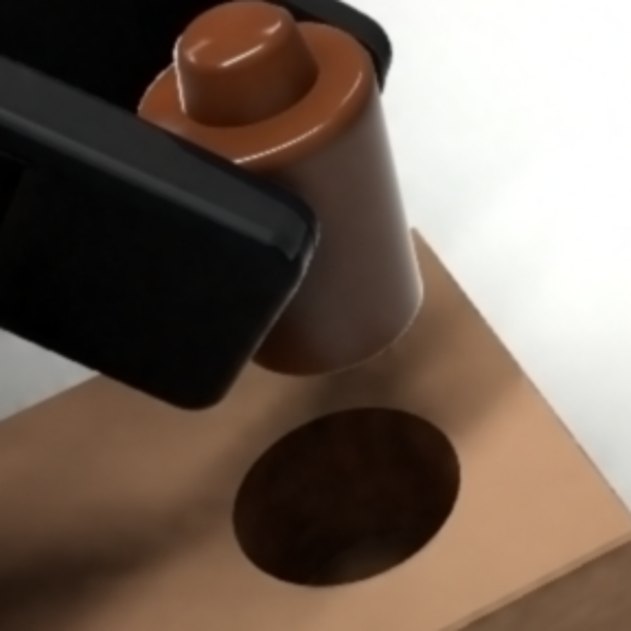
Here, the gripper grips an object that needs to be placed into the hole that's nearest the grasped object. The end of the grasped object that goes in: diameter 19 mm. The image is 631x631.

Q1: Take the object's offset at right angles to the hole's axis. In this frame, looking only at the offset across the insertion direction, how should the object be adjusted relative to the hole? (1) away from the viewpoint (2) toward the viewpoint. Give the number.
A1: 2
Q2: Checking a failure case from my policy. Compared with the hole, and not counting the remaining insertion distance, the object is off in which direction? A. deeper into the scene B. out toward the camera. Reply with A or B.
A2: A
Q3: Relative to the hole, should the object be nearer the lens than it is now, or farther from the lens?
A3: Nearer
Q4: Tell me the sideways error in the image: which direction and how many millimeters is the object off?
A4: Right, 4.2 mm
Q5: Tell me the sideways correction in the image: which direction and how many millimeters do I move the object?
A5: Left, 4.2 mm
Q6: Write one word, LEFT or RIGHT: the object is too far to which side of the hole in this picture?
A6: RIGHT
